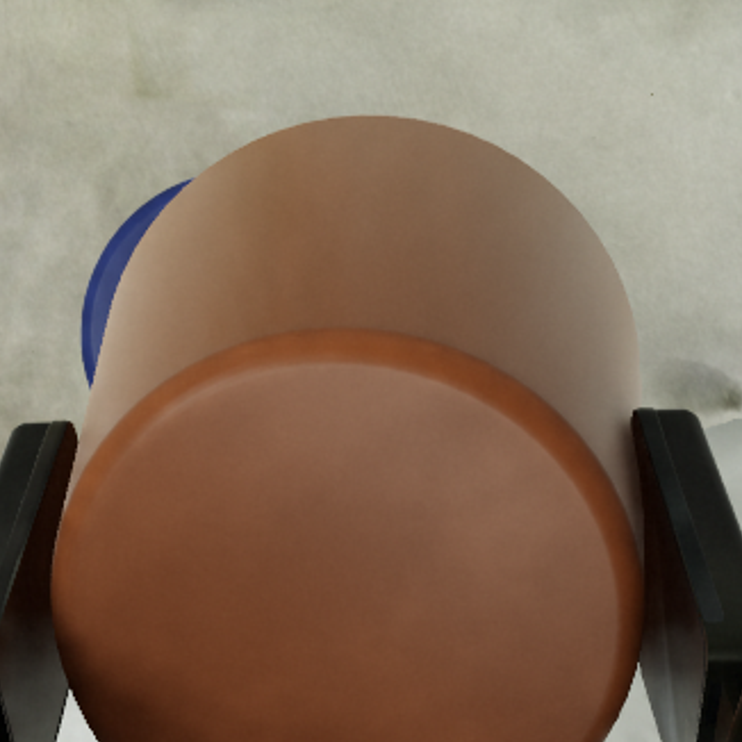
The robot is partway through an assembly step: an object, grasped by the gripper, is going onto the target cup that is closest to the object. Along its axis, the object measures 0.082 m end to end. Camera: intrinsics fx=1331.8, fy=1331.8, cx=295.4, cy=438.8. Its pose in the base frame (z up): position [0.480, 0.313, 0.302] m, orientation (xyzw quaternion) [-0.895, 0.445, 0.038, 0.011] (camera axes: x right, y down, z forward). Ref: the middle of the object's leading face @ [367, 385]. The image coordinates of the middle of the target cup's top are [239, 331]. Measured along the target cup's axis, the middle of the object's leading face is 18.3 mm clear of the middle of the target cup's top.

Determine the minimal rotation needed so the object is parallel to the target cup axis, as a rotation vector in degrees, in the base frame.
[-10, 14, 0]
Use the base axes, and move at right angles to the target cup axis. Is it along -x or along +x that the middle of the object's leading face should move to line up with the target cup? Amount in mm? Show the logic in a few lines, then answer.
Move right ≈ -21.2 mm, along [0.60, -0.80, 0.00]
Move down in the image ≈ -9.2 mm, along [-0.80, -0.60, 0.00]
x: -21.2 × 0.6 + -9.2 × -0.8 = -5.4 mm
=> 5.4 mm -x
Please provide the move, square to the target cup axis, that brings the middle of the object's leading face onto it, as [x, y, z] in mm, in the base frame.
[-5.5, 22.4, 0.0]
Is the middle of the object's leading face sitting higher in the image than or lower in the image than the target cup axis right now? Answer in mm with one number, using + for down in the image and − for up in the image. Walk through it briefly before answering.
Leading end at [367, 385], target cup at [239, 331]
Gap along the axis ≈ 18.3 mm
Pushed straight on, it lands at [370, 388]
Its miss has a component of 56.7 px down in the image
Scale that way ≈ 6.19 px/mm
Offset = 56.7 / 6.19 = 9.2 mm
=> 9.2
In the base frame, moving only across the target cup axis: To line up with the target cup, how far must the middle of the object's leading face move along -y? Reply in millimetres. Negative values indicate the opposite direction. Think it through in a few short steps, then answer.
Move right ≈ -21.2 mm, along [0.60, -0.80, 0.00]
Move down in the image ≈ -9.2 mm, along [-0.80, -0.60, 0.00]
y: -21.2 × -0.8 + -9.2 × -0.6 = 22.5 mm
=> -22.5
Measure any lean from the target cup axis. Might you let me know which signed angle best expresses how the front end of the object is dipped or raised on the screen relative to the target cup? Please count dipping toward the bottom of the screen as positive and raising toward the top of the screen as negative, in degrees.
-17°
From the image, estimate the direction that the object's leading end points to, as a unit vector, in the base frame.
[0.23, 0.17, -0.96]
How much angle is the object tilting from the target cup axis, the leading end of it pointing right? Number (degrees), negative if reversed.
0
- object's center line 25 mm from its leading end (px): [362, 435]
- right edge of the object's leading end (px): [636, 384]
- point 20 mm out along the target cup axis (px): [223, 322]
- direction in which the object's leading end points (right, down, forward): [0.08, -0.30, 0.95]
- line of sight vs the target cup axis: 8°
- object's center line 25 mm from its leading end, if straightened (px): [362, 380]
